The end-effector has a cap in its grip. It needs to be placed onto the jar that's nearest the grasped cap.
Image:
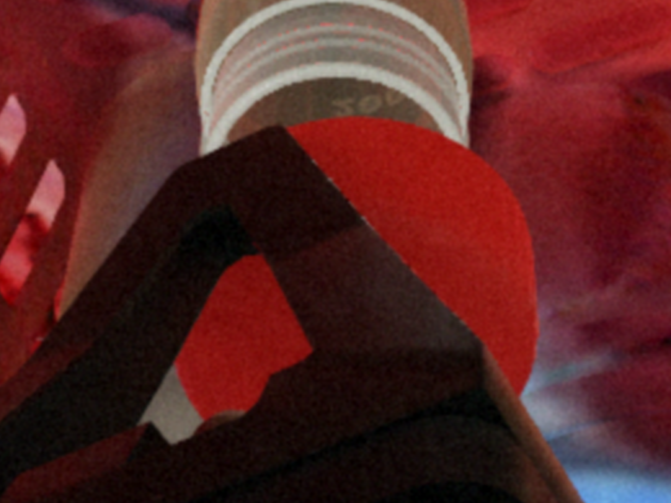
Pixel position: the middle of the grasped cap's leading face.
(356, 261)
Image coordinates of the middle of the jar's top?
(336, 177)
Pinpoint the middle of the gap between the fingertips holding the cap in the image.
(329, 299)
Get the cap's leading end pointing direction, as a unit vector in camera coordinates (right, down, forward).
[-0.04, -0.55, 0.84]
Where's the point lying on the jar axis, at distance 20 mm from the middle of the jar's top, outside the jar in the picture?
(337, 276)
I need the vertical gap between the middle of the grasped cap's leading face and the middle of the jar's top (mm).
17.4
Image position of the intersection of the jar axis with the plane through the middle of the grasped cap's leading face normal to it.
(336, 263)
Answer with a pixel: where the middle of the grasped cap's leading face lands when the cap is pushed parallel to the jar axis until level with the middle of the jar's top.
(354, 176)
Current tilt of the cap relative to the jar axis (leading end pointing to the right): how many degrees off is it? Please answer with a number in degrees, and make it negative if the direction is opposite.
1
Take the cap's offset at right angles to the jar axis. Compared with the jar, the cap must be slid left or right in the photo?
Left
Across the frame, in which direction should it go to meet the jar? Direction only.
left
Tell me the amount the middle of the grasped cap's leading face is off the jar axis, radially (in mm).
2.3
